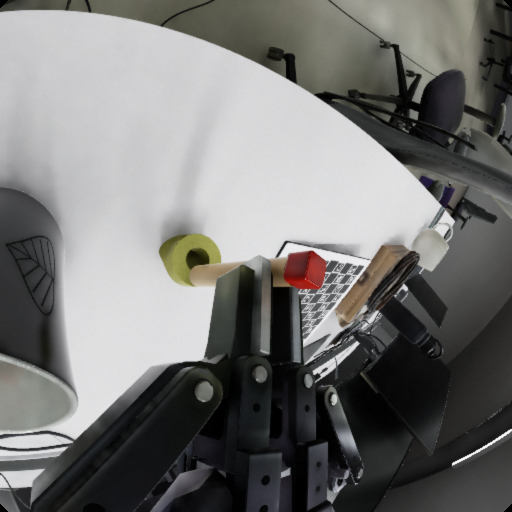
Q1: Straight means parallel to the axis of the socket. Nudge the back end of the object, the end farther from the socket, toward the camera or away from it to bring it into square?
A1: Toward the camera
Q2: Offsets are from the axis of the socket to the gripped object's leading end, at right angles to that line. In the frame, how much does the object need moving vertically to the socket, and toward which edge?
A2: 10.0 mm, toward the top edge
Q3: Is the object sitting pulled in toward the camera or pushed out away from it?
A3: Pulled in toward the camera, 4.4 mm.
